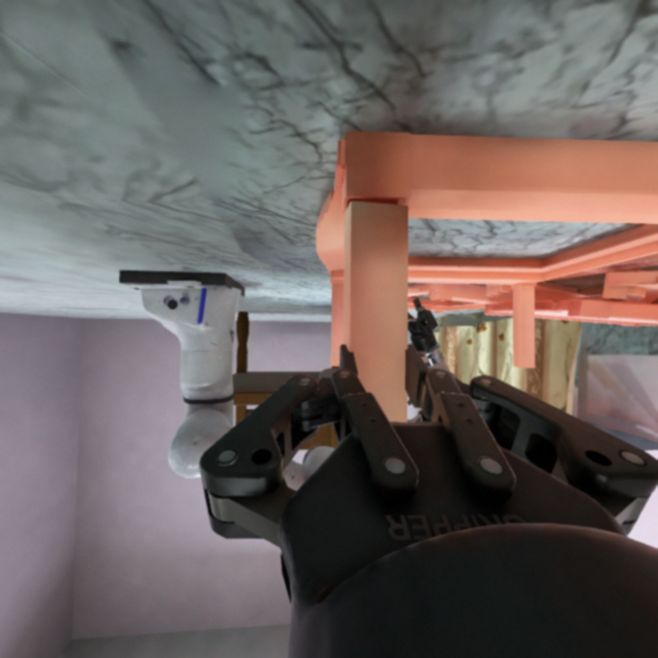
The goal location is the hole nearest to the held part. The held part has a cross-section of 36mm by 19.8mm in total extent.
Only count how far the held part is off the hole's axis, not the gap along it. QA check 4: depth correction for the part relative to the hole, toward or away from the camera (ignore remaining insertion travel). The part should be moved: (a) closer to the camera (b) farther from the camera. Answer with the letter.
b
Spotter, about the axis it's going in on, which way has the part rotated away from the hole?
Clockwise
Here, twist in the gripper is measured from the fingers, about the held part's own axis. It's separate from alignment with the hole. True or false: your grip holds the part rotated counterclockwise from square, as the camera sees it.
False
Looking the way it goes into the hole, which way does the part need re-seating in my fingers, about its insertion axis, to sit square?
Counterclockwise
